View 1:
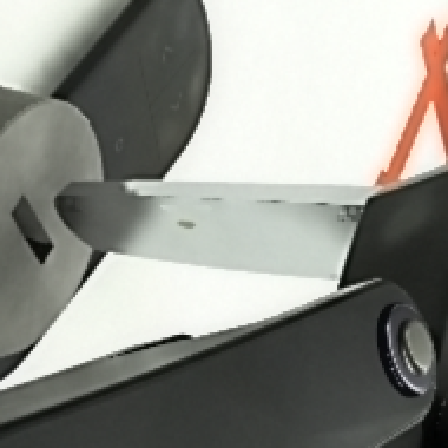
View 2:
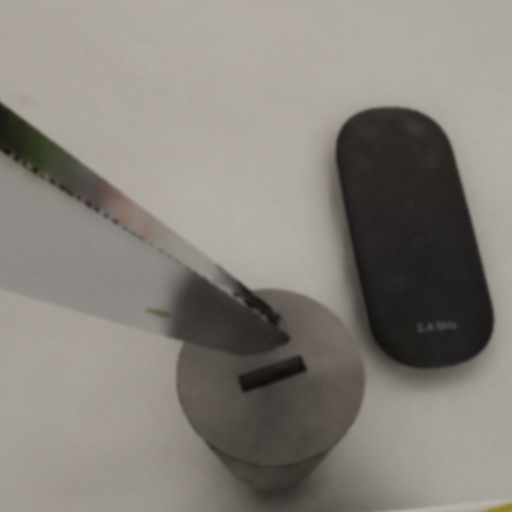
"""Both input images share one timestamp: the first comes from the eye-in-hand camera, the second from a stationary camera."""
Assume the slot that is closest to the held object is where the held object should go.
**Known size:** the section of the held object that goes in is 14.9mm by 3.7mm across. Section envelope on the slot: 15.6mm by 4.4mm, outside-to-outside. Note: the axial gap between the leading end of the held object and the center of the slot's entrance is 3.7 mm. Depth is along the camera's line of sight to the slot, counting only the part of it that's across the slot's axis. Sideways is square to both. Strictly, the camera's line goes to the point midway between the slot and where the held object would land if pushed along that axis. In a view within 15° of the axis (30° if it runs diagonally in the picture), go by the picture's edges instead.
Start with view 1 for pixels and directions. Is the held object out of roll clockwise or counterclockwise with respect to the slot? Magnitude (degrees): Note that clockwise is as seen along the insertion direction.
Clockwise, 9°
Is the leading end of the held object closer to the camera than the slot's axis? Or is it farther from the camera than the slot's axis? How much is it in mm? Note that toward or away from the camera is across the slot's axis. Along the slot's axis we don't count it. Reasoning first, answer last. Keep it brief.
View 1: leading end at (70, 215), slot at (32, 230)
View 2: leading end at (270, 342), slot at (272, 373)
Let g be the gap along the axis, d the offset away from view 1's camera, and s the offset downward in view 1
s ≈ -4.1 mm
In view 1 it looks 5.1 mm out along the axis: 0.86 g + 0.51 d = 5.1
In view 2 it looks -0.5 mm across the axis (right is positive): 0.67 d + 0.74 s = -0.5
Solving: g = 3.7 mm, d = 3.8 mm
Answer: Farther, 3.8 mm
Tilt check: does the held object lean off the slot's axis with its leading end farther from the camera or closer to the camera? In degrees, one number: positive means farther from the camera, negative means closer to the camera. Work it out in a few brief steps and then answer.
If it were straight, the held object would be seen about 61° from end-on
It's seen about 33° from end-on
Its tail end leans 61 - 33 = 28° closer to the camera, so its leading end points farther from the camera
Answer: 28
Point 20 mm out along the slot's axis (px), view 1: (140, 261)
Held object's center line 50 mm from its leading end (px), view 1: (271, 228)
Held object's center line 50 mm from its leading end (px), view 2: (45, 239)
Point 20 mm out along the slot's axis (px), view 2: (273, 326)
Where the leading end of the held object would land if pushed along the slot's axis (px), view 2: (270, 350)
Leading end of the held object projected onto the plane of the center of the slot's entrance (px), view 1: (51, 209)
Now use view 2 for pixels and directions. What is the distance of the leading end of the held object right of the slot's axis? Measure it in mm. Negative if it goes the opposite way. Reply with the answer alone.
-0.5
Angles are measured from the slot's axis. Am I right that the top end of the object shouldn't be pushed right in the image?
No
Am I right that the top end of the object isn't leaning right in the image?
Yes
